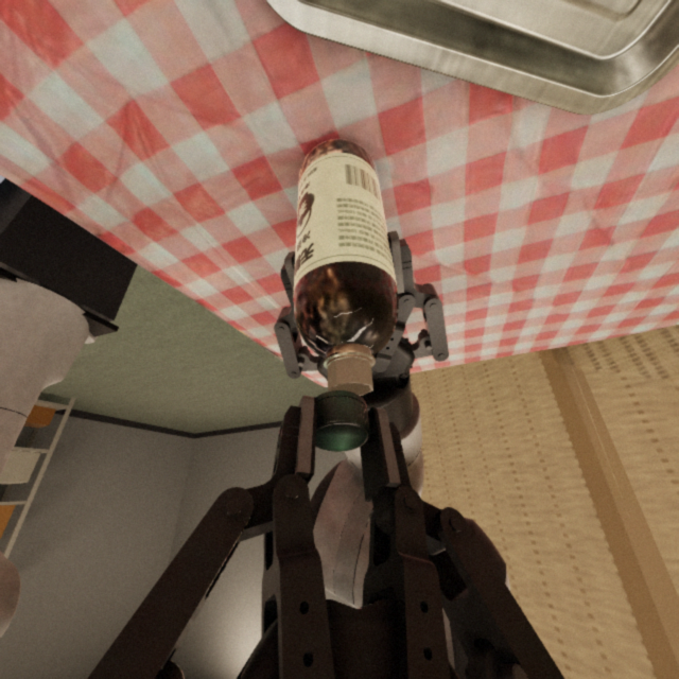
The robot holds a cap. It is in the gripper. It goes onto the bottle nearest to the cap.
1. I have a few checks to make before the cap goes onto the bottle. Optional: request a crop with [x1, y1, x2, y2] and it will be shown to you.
[280, 350, 390, 460]
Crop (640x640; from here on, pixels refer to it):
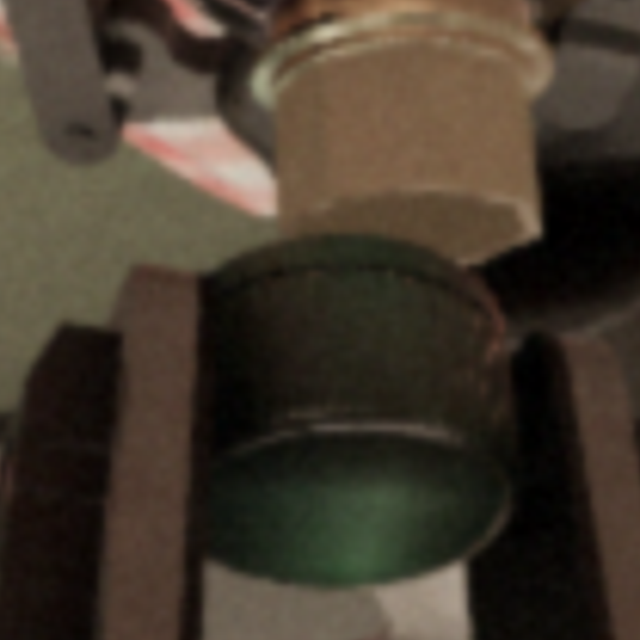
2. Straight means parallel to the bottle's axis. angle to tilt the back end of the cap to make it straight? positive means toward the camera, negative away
-20°
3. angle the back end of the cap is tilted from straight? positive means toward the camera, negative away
+20°
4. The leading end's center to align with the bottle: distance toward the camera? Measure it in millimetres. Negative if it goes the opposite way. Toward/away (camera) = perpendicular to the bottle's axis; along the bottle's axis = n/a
+3.0
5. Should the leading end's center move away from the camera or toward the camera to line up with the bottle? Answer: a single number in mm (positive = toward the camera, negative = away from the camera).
+3.0
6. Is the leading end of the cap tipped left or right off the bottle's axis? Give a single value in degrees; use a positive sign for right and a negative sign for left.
0
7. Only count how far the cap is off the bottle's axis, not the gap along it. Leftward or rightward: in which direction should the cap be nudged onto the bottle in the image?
Rightward
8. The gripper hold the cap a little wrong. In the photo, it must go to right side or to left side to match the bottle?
Right side
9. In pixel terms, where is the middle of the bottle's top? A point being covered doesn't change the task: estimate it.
(411, 231)
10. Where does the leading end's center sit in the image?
(336, 334)
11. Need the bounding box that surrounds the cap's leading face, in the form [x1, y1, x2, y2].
[172, 231, 501, 424]
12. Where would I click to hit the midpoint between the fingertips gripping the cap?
(346, 426)
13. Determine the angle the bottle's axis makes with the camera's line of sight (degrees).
71 degrees
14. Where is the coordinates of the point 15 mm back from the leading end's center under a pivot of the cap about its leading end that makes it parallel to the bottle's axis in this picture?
(342, 508)
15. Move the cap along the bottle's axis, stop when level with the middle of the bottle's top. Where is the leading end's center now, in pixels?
(333, 245)
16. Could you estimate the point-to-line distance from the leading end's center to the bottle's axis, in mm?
7.8 mm
